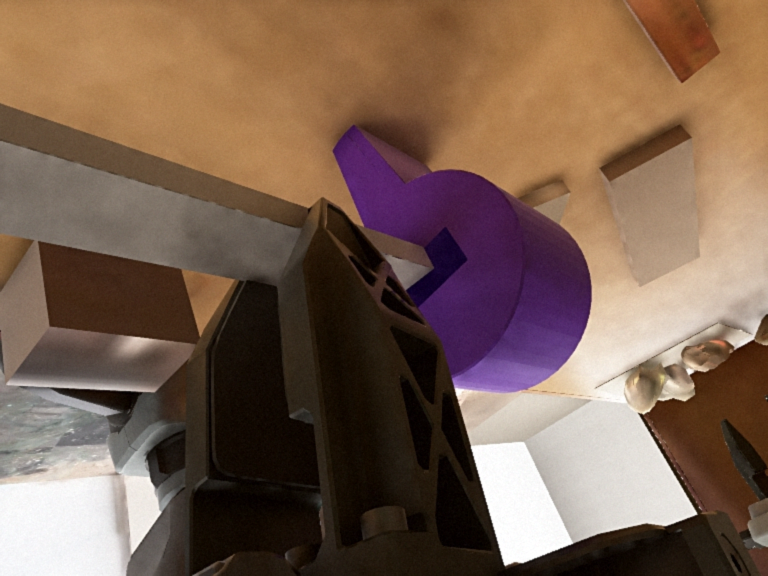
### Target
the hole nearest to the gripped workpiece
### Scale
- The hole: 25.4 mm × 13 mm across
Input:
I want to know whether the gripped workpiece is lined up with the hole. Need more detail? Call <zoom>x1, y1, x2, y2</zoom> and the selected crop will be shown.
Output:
<zoom>160, 60, 550, 450</zoom>
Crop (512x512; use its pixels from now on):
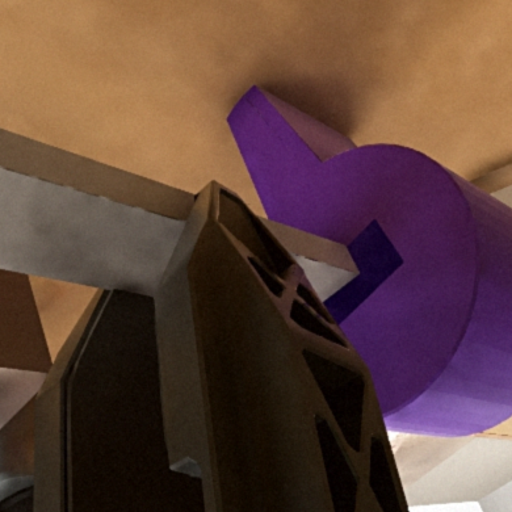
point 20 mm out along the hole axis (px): (285, 258)
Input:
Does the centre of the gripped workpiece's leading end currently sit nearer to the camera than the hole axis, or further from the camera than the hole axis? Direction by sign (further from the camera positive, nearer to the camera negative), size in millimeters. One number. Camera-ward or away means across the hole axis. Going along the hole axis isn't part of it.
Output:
6
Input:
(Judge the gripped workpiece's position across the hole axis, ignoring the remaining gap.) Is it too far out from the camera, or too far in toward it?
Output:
Too far out from the camera, 6 mm.
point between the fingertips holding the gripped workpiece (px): (162, 234)
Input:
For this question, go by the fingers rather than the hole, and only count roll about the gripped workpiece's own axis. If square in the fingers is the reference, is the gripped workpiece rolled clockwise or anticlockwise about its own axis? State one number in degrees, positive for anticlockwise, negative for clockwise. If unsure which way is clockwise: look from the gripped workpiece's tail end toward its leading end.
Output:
2
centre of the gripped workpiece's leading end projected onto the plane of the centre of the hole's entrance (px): (323, 287)
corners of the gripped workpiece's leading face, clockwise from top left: (280, 297), (345, 244), (360, 273), (293, 326)
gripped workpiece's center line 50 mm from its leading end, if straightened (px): (129, 225)
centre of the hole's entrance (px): (348, 280)
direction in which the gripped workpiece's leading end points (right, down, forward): [0.61, 0.15, 0.77]
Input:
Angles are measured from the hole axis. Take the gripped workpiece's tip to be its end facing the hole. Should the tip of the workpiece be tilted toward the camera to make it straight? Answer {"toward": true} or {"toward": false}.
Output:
{"toward": true}
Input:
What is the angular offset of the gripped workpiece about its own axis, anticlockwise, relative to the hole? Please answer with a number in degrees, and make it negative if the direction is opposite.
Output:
-6
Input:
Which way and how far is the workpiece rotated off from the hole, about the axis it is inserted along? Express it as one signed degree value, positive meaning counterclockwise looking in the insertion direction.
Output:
-6°
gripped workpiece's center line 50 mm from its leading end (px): (139, 236)
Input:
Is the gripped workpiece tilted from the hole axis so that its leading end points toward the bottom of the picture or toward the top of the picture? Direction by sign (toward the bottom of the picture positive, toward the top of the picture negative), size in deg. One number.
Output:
-1
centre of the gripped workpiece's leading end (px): (318, 286)
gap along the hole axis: 2 mm
